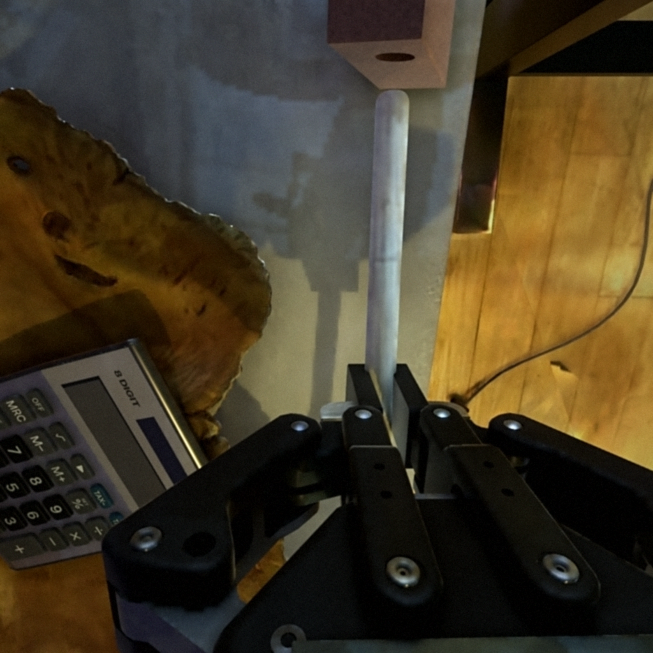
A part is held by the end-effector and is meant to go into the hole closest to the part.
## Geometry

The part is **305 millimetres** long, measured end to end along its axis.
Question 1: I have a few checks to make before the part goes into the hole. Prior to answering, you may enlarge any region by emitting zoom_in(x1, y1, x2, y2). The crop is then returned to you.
zoom_in(290, 0, 470, 180)
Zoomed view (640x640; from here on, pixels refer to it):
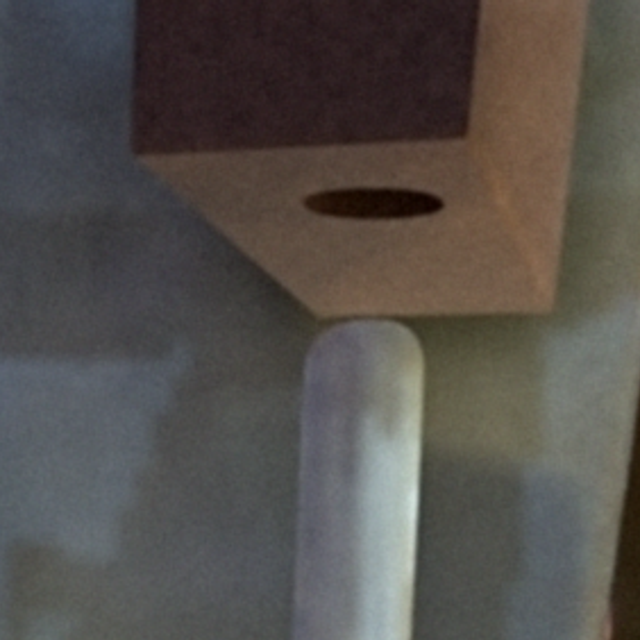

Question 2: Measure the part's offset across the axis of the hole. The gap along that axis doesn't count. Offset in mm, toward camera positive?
2 mm

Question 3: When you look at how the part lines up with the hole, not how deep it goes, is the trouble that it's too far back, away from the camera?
No

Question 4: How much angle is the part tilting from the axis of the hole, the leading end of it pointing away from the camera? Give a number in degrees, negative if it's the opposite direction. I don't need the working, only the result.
9.2

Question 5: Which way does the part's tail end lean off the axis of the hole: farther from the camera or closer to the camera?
closer

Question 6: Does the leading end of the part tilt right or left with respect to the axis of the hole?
left

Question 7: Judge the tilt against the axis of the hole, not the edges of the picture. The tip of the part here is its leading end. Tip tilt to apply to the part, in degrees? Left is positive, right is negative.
-2.6°
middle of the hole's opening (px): x=372, y=204
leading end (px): x=366, y=324
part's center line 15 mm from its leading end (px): x=359, y=492
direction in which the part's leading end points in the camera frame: [0.02, -0.99, -0.15]
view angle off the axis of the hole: 76.7°
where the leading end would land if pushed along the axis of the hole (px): x=376, y=197
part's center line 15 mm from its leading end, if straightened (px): x=351, y=496
